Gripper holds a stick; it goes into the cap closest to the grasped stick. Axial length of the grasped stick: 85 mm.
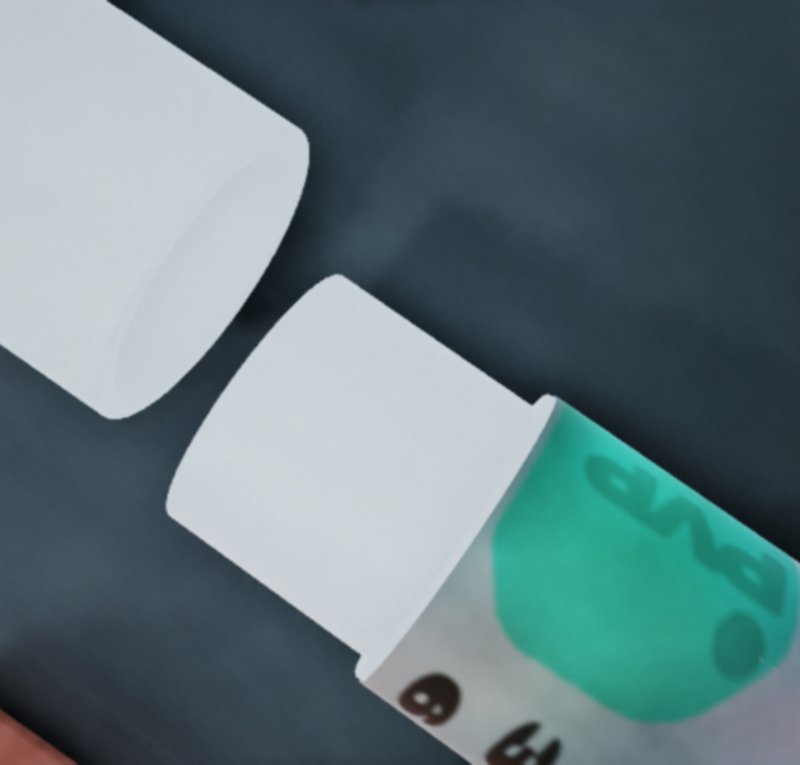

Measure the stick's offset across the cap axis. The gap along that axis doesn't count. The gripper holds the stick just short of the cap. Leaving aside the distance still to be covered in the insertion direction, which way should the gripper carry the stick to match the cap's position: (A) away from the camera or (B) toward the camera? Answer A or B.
B

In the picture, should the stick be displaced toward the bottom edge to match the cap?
No
